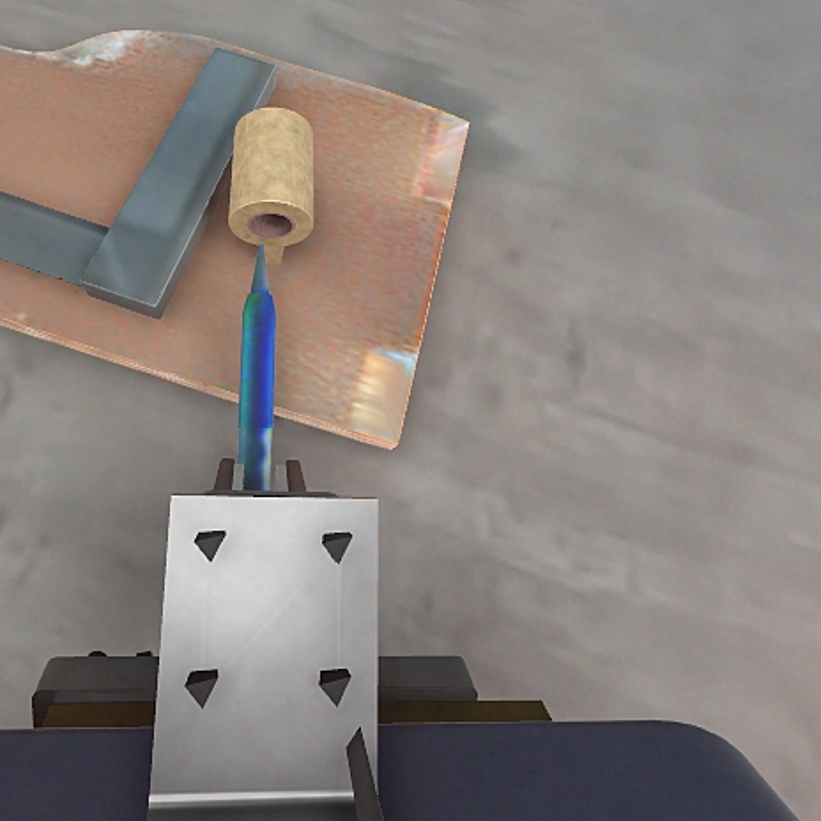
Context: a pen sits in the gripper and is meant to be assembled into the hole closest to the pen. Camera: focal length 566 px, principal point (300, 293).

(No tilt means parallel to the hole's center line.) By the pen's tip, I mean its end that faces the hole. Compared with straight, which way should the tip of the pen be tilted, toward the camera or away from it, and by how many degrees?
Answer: Away from the camera, 12.3°

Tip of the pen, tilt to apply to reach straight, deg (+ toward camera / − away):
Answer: -12.3°

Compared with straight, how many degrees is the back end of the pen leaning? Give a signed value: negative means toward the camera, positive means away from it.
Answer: +12.3°

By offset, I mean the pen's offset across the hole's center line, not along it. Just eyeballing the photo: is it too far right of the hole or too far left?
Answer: It's too far left.

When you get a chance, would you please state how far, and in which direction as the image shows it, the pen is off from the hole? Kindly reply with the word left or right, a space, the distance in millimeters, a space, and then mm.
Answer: left 3.4 mm

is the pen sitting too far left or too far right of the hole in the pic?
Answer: too far left

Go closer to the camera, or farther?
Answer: Farther.

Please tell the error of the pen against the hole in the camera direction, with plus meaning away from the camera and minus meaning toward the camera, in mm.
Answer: -3.2 mm
